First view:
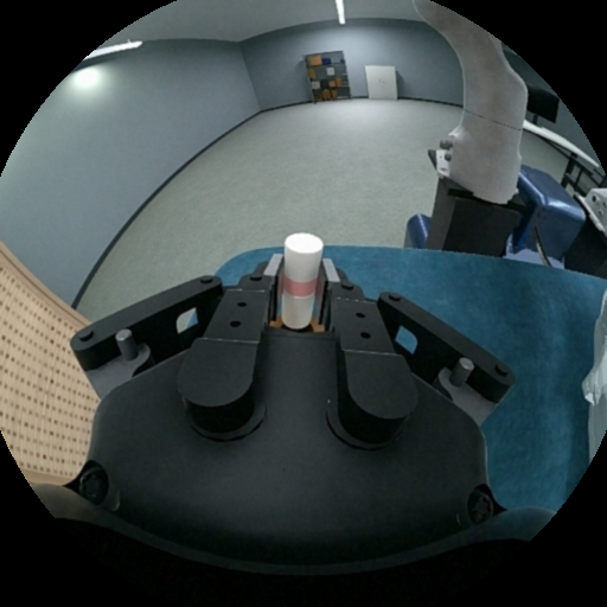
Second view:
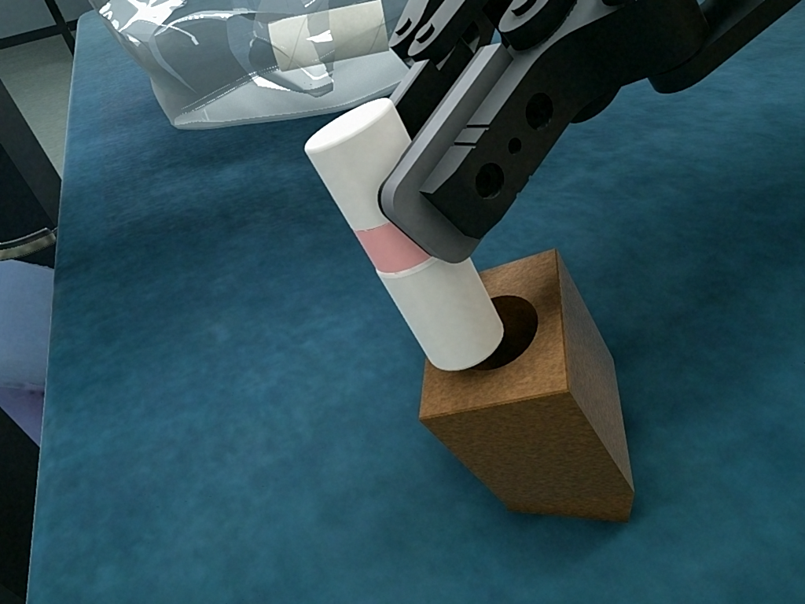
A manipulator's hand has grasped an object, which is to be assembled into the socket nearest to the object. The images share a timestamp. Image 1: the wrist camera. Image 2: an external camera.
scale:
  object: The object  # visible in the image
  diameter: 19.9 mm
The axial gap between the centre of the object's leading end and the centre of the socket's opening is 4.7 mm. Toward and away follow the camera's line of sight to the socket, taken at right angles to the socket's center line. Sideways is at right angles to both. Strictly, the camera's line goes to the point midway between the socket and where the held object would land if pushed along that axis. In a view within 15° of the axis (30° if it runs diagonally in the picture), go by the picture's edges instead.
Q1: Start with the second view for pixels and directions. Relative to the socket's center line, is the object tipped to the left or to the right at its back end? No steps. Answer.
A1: Right
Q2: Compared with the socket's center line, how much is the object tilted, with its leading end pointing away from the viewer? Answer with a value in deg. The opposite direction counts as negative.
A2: -9
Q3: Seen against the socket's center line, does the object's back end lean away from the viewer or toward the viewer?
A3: Away
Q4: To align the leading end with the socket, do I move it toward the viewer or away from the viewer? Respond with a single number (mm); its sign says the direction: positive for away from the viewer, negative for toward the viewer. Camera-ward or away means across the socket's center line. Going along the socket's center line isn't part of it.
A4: 2.6
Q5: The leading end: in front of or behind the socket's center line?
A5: In front
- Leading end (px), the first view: (296, 317)
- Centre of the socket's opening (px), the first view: (296, 330)
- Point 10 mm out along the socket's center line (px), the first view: (295, 319)
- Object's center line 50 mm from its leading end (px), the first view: (302, 257)
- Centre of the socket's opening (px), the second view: (493, 331)
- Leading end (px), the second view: (466, 343)
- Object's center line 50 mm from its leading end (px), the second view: (370, 167)
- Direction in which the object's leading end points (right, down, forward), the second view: [0.45, 0.76, 0.48]
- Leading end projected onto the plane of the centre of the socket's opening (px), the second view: (474, 354)
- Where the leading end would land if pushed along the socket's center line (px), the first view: (296, 323)
